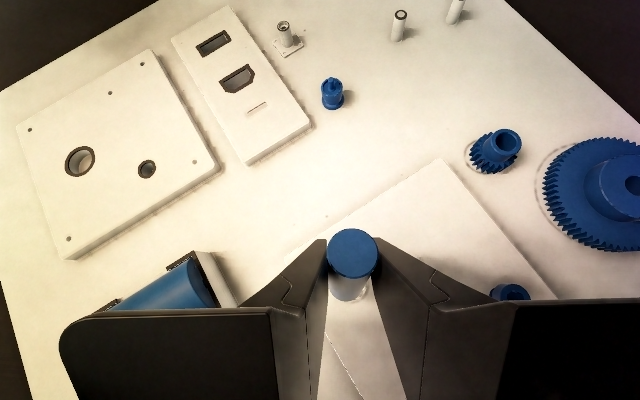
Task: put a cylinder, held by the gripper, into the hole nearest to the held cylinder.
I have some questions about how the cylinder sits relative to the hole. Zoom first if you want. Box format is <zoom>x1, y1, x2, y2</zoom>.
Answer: <zoom>290, 220, 400, 330</zoom>
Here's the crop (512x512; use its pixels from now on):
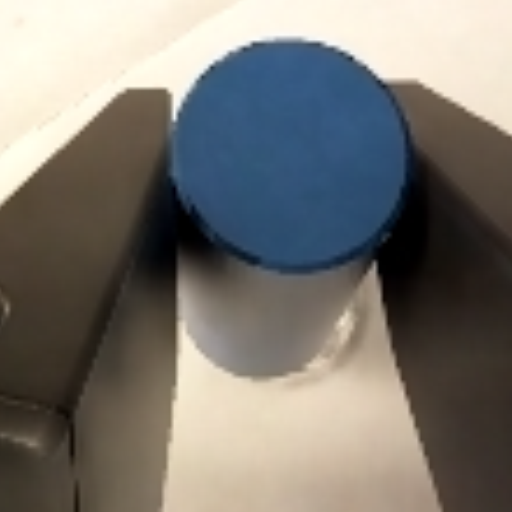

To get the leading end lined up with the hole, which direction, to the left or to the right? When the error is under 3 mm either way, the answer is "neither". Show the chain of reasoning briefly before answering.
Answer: Leading end at (258, 295), hole at (281, 294)
Gap along the axis ≈ 19.3 mm
Pushed straight in, it lands at (261, 288)
Its miss has a component of 20.3 px to the left
Scale that way ≈ 8.93 px/mm
Offset = 20.3 / 8.93 = 2.3 mm
Answer: neither

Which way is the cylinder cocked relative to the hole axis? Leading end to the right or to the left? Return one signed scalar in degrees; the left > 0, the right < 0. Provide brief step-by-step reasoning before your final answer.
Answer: Leading end at (258, 295)
30 mm back along its center line: (275, 220)
If it were straight, that would be at (253, 309)
The difference has a component of 24.5 px to the right
At about 12.89 px/mm, that's 24.5 / 12.89 = 1.9 mm
Its back end leans asin(1.9 / 30) = 4° that way, so its leading end points to the left
Answer: 4

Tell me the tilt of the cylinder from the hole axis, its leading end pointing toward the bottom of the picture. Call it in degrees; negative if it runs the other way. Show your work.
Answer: Leading end at (258, 295)
30 mm back along its center line: (275, 220)
If it were straight, that would be at (253, 309)
The difference has a component of 89.7 px toward the top of the picture
At about 13.29 px/mm, that's 89.7 / 13.29 = 6.7 mm
Its back end leans asin(6.7 / 30) = 13° that way, so its leading end points toward the bottom of the picture
Answer: 13
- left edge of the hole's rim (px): (206, 294)
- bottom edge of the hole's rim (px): (283, 374)
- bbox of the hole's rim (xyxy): [206, 218, 356, 372]
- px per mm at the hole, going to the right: 8.9
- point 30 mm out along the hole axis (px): (282, 307)
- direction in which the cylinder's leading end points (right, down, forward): [0.03, 0.46, 0.89]
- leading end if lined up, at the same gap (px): (281, 302)
